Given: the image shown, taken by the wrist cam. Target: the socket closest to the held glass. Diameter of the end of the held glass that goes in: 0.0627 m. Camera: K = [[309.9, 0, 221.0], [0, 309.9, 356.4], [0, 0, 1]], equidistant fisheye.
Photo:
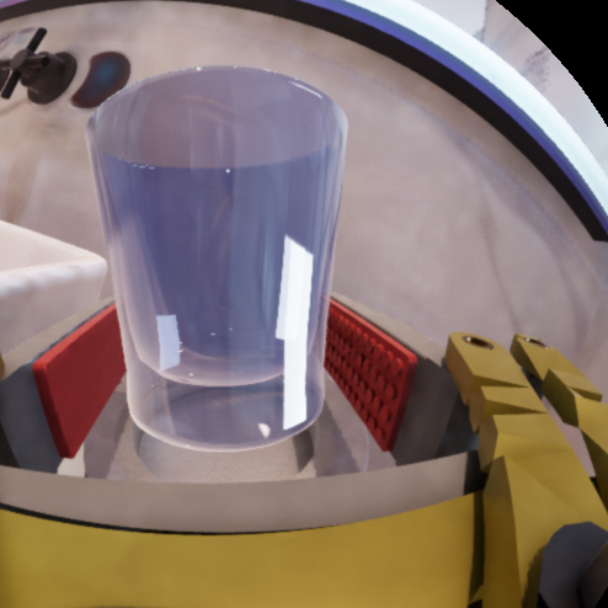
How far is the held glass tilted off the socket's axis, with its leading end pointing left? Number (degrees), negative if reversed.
0
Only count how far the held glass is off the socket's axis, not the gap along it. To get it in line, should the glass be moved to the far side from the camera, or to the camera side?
To the camera side, 1.2 mm.
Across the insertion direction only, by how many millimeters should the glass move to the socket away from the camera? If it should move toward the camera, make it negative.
-1.2 mm
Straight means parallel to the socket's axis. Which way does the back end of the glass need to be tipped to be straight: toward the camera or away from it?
The back end needs to be tipped toward the camera.
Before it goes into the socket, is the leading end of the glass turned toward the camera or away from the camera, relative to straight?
toward
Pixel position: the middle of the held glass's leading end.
[225, 399]
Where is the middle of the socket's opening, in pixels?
[225, 420]
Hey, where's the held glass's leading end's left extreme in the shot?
[133, 400]
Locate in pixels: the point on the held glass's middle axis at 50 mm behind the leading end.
[220, 240]
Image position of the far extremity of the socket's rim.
[224, 368]
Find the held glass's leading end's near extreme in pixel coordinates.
[227, 455]
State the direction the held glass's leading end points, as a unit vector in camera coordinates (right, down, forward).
[0.03, 0.95, 0.31]
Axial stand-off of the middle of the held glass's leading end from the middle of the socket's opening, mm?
8.1 mm
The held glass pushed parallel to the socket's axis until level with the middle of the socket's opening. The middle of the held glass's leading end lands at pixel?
[226, 417]
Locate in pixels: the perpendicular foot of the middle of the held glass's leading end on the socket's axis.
[224, 401]
